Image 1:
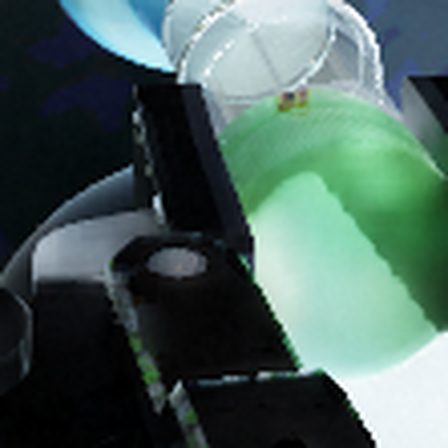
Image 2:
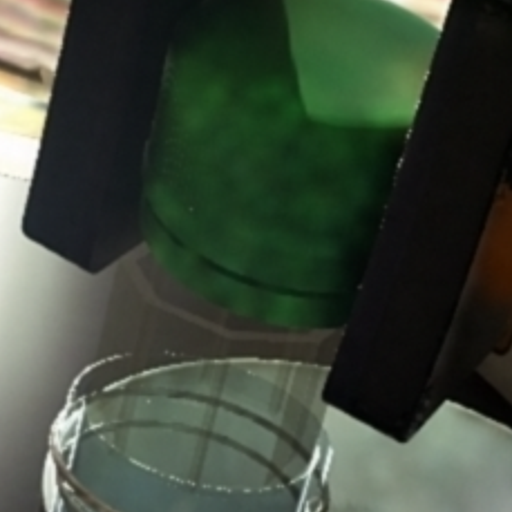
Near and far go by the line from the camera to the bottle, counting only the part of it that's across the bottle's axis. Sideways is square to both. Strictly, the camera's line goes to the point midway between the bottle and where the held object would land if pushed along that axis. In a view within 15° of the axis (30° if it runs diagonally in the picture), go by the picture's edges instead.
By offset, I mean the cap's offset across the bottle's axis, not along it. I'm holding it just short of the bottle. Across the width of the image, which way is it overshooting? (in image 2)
To the right.
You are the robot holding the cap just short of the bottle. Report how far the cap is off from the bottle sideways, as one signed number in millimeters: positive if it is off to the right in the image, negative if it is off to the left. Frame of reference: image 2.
+2.8 mm
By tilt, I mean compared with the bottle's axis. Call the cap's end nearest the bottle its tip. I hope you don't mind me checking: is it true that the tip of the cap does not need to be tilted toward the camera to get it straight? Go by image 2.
No
